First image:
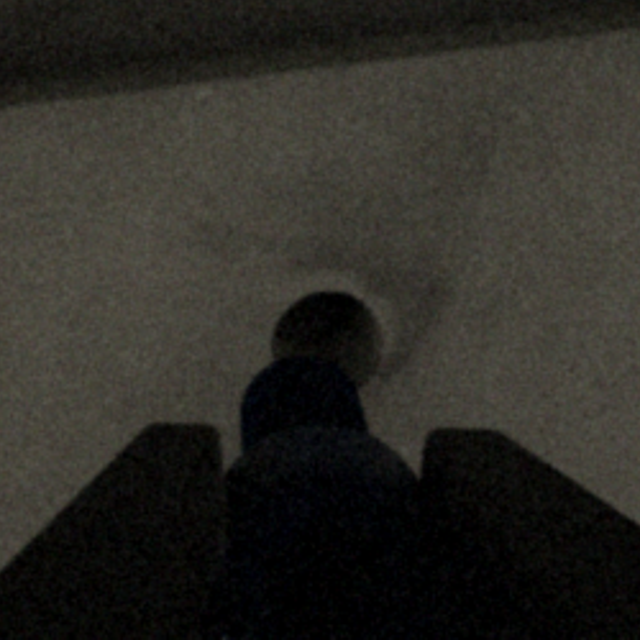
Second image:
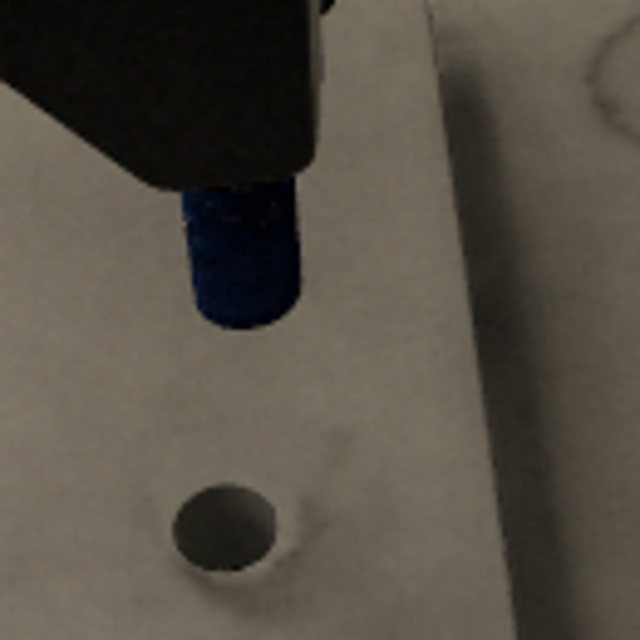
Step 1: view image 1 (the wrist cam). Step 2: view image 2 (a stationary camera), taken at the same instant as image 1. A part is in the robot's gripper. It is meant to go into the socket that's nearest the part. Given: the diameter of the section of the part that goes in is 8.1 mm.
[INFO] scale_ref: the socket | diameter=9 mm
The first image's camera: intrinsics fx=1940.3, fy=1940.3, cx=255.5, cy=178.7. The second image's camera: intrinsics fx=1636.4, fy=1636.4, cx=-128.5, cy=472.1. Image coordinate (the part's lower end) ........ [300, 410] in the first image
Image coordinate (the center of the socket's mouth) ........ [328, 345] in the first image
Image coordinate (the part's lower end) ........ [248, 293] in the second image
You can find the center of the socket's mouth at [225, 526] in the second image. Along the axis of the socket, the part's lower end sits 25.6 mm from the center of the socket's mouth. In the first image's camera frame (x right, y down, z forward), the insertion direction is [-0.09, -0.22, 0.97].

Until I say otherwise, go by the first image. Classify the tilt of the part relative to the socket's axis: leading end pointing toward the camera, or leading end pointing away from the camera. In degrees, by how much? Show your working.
If it were straight, the part would be seen about 21° from end-on
It's seen about 19° from end-on
Its tail end leans 21 - 19 = 2° toward the camera, so its leading end points away from the camera
So: Away, 2°

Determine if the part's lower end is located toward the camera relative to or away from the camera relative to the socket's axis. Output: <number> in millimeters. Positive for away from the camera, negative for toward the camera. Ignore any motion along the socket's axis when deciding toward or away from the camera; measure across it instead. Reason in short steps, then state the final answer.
The first image: leading end at [300, 410], socket at [328, 345]
The second image: leading end at [248, 293], socket at [225, 526]
Let g be the gap along the axis, d the offset away from the first image's camera, and s the offset to the right in the first image
s ≈ -3.5 mm
In the first image it looks 3.4 mm out along the axis: 0.33 g + 0.94 d + 0.03 s = 3.4
In the second image it looks 17.5 mm out along the axis: 0.55 g - 0.08 d - 0.83 s = 17.5
Solving: g = 25.8 mm, d = -5.3 mm
So: -5.3

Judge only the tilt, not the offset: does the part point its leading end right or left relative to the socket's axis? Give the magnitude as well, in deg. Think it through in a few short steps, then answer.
Leading end at [300, 410]
20 mm back along its center line: [318, 525]
If it were straight, that would be at [338, 529]
The difference has a component of 17.8 px left
At about 17.44 px/mm, that's 17.8 / 17.44 = 1.0 mm
Its tail end leans asin(1.0 / 20) = 3° that way, so its leading end points right
So: Right, 3°
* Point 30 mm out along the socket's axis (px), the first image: [384, 486]
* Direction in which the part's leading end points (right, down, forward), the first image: [-0.03, -0.21, 0.98]
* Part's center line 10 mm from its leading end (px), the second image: [238, 197]
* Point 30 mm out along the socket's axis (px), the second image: [185, 307]
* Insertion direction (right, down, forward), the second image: [0.27, 0.57, 0.78]
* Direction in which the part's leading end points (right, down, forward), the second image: [0.25, 0.62, 0.75]
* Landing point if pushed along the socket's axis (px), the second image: [273, 480]
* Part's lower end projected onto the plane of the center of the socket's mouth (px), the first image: [265, 301]

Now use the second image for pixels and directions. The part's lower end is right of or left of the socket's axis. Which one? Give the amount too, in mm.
Right, 4.8 mm

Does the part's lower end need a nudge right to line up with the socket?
No
